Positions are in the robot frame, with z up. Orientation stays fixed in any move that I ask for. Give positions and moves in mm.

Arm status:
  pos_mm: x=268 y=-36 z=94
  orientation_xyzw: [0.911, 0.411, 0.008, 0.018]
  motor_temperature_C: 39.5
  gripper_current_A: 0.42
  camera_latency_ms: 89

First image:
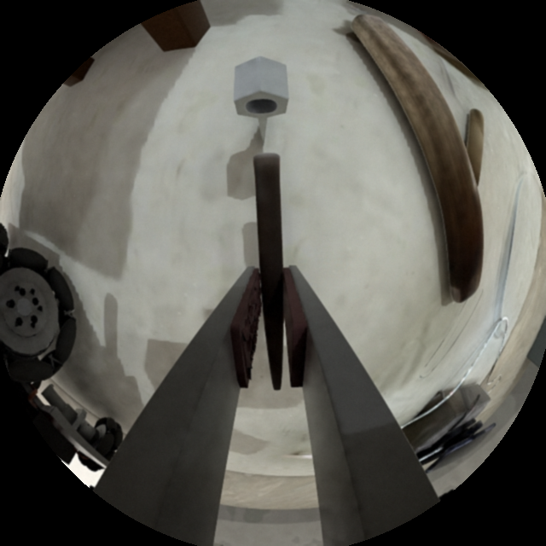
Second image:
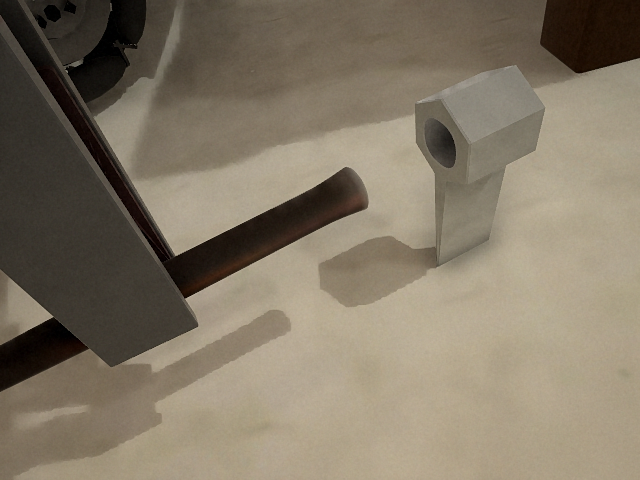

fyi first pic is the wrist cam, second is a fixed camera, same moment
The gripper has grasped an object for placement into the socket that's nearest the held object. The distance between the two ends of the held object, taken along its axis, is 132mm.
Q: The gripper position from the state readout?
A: x=268 y=-36 z=94
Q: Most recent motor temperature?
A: 39.5 C
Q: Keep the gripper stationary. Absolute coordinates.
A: x=268 y=-36 z=94
